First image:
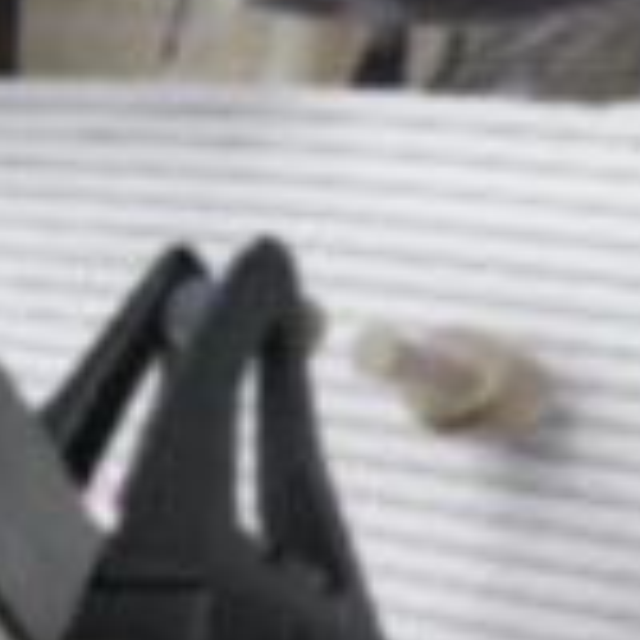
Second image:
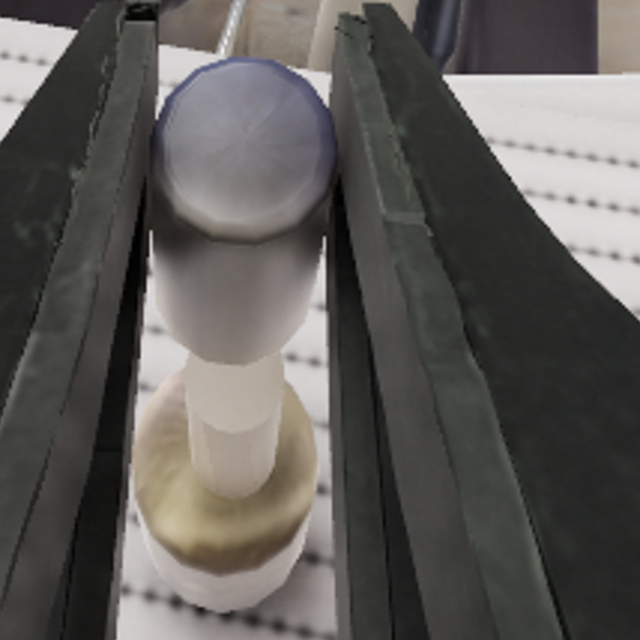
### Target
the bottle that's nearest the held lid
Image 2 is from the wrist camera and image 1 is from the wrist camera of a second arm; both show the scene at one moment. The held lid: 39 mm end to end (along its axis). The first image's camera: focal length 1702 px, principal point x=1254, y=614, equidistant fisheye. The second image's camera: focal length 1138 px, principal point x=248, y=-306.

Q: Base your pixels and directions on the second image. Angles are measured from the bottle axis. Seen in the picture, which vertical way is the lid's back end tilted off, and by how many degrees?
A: Down, 5°

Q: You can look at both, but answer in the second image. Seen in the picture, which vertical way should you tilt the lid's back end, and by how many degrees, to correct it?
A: Up, 5°

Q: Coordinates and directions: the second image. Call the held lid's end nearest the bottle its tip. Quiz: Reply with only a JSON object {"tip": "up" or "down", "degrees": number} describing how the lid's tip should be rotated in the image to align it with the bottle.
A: {"tip": "down", "degrees": 5}
